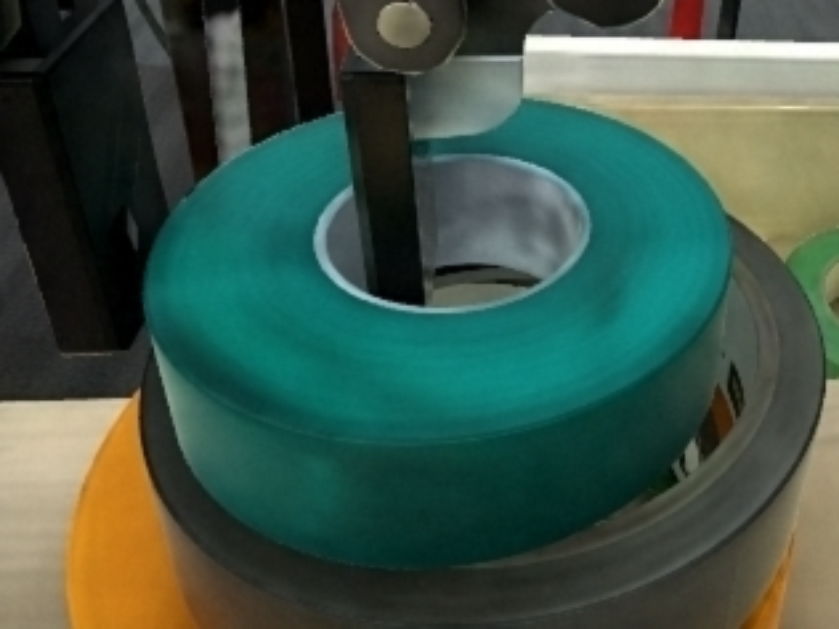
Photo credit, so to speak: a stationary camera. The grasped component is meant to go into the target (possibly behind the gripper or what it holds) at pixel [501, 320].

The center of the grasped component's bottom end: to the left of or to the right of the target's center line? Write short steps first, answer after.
Lower end at (462, 337), target at (501, 320)
Gap along the axis ≈ 1.2 mm
Pushed straight in, it lands at (462, 343)
Its miss has a component of 39.8 px left
Scale that way ≈ 7.09 px/mm
Offset = 39.8 / 7.09 = 5.6 mm
=> Left
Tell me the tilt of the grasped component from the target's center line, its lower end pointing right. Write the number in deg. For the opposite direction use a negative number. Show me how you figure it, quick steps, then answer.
Lower end at (462, 337)
10 mm back along its center line: (459, 282)
If it were straight, that would be at (460, 281)
The difference has a component of 0.8 px left
At about 7.56 px/mm, that's 0.8 / 7.56 = 0.1 mm
Its upper end leans asin(0.1 / 10) = 1° that way, so its lower end points right
=> 1
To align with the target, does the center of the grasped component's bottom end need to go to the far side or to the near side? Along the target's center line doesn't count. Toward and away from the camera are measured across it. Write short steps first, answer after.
Lower end at (462, 337), target at (501, 320)
Gap along the axis ≈ 1.2 mm
Pushed straight in, it lands at (462, 343)
Its miss has a component of 20.9 px to the near side
Scale that way ≈ 4.73 px/mm
Offset = 20.9 / 4.73 = 4.4 mm
=> Far side
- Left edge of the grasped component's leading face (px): (182, 359)
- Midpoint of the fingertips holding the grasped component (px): (277, 291)
